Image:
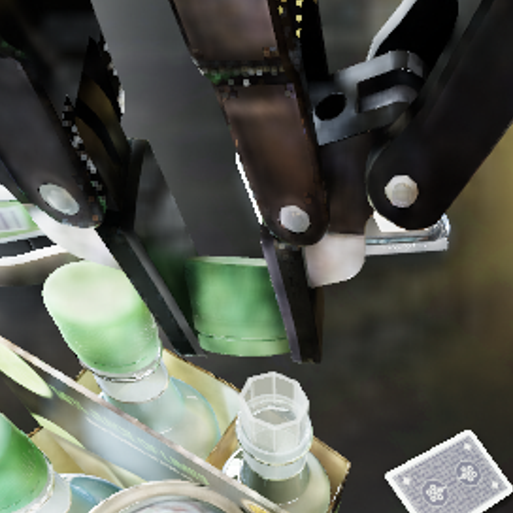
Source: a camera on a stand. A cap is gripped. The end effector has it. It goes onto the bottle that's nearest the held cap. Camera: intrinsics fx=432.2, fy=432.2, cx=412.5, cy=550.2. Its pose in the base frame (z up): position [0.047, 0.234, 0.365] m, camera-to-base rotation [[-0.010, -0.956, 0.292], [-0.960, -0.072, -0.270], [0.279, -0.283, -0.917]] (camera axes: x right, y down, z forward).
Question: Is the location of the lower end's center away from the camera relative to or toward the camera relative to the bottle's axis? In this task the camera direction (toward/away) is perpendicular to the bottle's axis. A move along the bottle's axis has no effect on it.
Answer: away
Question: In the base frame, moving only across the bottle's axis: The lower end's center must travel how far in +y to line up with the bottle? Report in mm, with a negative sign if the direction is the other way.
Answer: -6.0
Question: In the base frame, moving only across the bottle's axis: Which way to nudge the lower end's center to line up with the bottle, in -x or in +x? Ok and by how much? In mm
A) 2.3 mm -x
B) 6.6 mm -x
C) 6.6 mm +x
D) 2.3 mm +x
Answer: A
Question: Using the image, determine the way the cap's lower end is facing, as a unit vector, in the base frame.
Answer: [-0.59, -0.15, -0.79]
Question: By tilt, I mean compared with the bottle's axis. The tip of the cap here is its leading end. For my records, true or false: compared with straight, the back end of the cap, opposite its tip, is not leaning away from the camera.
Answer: False
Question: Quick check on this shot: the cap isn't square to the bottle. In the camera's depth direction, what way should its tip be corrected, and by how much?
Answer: Away from the camera, 38°
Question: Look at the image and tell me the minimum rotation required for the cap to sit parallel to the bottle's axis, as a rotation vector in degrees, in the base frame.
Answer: [9, -37, 0]
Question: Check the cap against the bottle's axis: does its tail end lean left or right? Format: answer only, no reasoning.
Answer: left
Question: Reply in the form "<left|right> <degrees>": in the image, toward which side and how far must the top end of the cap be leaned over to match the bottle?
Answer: right 4
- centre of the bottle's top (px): (274, 400)
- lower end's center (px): (250, 344)
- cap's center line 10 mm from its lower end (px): (244, 301)
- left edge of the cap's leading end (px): (199, 344)
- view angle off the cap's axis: 78°
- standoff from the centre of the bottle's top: 19.5 mm
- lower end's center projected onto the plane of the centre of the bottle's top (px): (254, 390)
